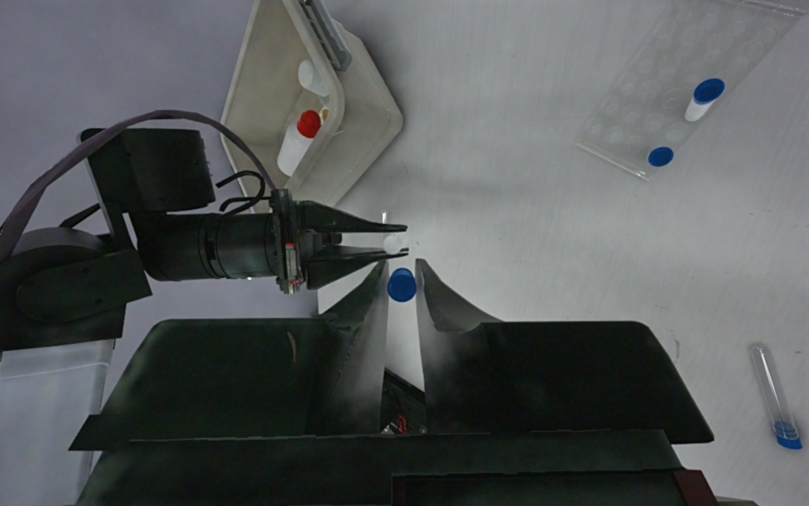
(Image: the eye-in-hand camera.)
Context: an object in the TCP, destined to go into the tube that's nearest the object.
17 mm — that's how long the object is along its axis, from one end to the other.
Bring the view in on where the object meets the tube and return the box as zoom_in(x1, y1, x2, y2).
zoom_in(360, 210, 460, 310)
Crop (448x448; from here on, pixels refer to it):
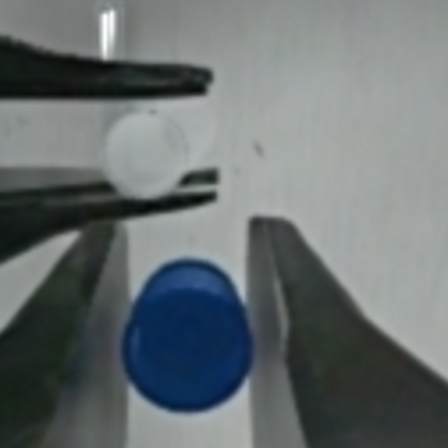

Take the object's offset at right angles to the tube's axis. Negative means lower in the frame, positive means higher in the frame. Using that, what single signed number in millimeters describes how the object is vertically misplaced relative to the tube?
-13.7 mm

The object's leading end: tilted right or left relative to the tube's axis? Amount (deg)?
4 degrees left

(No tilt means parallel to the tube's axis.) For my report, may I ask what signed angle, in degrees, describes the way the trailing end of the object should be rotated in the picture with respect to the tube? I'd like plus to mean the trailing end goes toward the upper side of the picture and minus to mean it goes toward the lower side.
+6°

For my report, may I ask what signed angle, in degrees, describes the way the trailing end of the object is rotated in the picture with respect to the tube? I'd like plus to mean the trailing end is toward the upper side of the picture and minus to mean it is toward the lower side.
-6°

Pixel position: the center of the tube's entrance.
[144, 154]

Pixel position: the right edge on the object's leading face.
[239, 302]

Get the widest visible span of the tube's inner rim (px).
83

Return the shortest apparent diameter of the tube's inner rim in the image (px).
80

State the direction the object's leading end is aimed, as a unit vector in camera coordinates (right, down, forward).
[0.01, -0.20, 0.98]

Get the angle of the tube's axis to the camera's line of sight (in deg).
8

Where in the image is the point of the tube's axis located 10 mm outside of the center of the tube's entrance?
[135, 160]

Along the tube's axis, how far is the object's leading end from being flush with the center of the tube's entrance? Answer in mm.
Can't tell exactly from nearly end-on: about 26 to 44 mm. A look from the side would settle it.

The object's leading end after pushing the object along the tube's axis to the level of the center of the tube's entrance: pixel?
[210, 254]

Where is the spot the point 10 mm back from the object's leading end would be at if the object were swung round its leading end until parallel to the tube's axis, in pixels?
[181, 321]

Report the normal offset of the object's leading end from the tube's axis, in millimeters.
16.4
